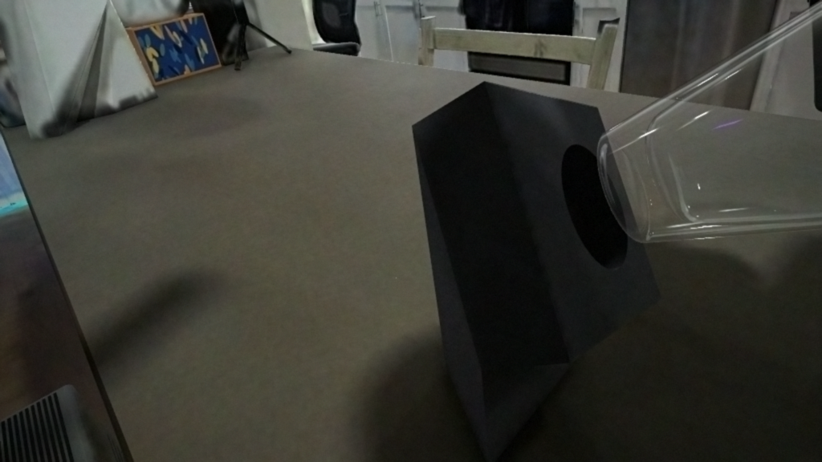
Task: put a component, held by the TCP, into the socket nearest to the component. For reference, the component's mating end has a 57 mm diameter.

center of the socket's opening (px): (596, 205)
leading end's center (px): (624, 186)
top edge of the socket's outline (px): (574, 144)
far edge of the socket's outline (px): (618, 197)
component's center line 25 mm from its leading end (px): (687, 166)
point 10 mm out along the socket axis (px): (618, 198)
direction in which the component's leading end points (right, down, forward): [-0.68, 0.26, 0.69]
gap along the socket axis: 13.4 mm
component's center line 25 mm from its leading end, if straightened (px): (686, 165)
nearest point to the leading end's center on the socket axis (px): (626, 196)
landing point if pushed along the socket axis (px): (594, 196)
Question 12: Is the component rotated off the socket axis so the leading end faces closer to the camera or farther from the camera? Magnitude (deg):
1 degree farther
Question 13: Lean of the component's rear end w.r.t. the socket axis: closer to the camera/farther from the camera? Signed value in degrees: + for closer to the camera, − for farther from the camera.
1
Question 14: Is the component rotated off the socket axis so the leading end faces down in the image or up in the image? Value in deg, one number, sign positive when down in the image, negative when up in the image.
-1
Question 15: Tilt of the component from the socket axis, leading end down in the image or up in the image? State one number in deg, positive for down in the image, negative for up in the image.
-1
